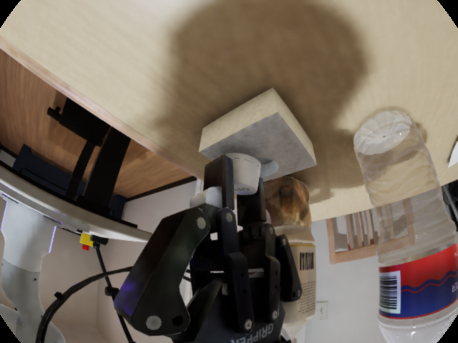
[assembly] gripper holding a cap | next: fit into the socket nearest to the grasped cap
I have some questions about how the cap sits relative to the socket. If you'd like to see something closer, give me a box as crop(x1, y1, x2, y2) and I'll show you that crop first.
crop(160, 90, 300, 230)
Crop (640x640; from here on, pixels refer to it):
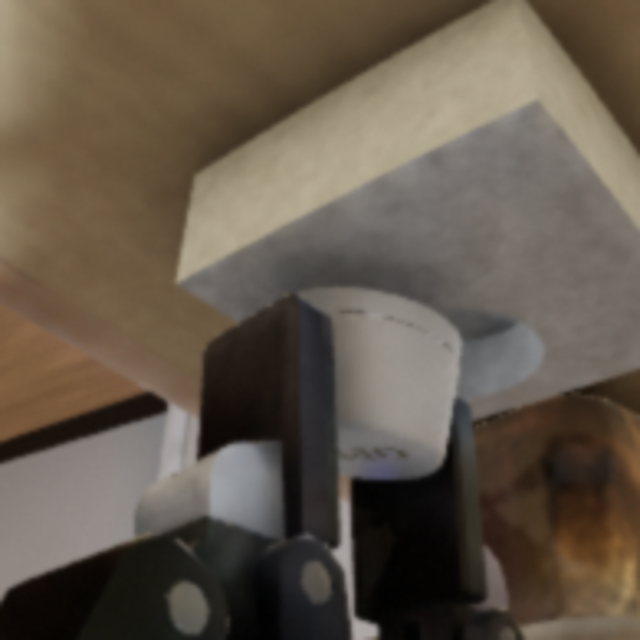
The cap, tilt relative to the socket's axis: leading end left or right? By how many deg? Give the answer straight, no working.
8° right
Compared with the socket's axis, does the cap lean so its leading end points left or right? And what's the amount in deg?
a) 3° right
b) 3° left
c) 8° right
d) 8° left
c
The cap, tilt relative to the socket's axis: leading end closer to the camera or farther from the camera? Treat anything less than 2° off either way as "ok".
closer
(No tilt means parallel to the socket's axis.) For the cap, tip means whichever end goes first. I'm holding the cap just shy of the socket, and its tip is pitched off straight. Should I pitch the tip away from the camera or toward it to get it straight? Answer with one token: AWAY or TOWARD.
AWAY
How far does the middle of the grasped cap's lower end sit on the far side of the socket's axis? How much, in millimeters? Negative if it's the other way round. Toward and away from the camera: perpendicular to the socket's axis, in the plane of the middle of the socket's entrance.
-13.5
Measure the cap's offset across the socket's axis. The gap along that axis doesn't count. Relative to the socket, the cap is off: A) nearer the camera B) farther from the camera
A
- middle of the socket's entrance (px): [454, 357]
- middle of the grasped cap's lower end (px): [366, 332]
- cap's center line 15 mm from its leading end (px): [352, 417]
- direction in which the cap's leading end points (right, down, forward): [0.17, -0.91, 0.37]
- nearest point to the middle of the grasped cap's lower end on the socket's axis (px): [455, 371]
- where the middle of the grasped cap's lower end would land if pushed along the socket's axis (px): [366, 317]
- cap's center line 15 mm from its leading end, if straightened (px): [364, 413]
